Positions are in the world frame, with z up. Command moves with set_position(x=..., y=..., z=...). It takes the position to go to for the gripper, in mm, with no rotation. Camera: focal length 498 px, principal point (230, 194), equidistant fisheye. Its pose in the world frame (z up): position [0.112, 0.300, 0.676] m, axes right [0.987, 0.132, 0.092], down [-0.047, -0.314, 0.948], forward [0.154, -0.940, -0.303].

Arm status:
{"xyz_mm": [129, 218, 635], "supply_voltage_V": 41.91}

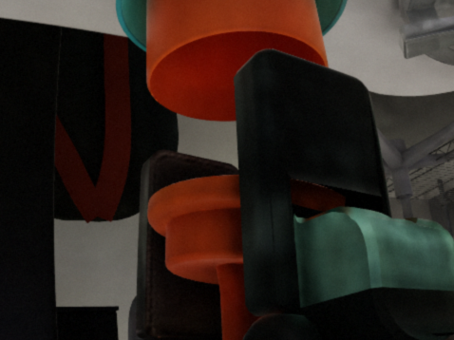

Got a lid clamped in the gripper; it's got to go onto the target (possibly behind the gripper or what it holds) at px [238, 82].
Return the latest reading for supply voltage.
41.91 V
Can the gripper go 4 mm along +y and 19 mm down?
set_position(x=129, y=222, z=616)
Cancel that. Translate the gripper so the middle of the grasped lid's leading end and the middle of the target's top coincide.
set_position(x=129, y=218, z=609)
